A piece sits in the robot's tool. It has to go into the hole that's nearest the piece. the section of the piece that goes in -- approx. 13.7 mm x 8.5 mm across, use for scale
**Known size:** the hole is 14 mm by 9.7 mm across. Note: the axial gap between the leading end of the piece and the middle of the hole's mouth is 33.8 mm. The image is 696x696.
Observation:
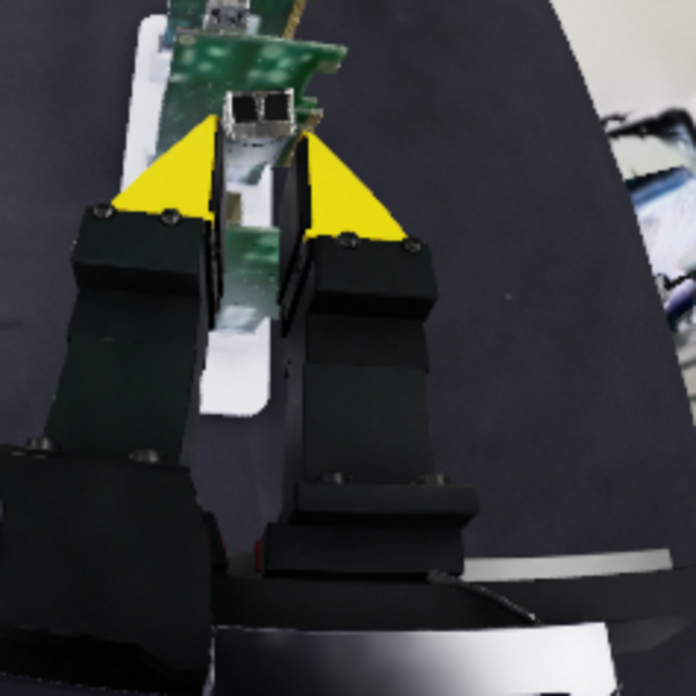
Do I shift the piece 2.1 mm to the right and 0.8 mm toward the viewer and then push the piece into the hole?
No. That move goes the wrong way. Swing the piece's back end 20° away from the viewer, pivoting on its lower end. Turn it 7° clockwise, as seen from its back end. Shift the piece 2.1 mm to the left and 0.8 mm toward the viewer. Then guide it straight in.
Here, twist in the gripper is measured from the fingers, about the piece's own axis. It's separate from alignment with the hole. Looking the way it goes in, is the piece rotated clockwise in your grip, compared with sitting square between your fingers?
No
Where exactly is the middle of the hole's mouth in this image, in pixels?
[219, 205]
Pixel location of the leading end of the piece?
[246, 155]
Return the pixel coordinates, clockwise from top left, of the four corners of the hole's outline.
[197, 189], [241, 193], [241, 221], [196, 217]
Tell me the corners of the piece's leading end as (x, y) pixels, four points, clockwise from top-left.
[220, 142], [269, 138], [272, 168], [222, 172]
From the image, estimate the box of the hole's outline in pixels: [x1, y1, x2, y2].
[196, 189, 241, 221]
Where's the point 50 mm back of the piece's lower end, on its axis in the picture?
[258, 117]
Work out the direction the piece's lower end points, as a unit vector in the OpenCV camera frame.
[-0.05, 0.09, 0.99]
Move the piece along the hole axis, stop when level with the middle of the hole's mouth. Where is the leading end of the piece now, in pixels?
[226, 205]
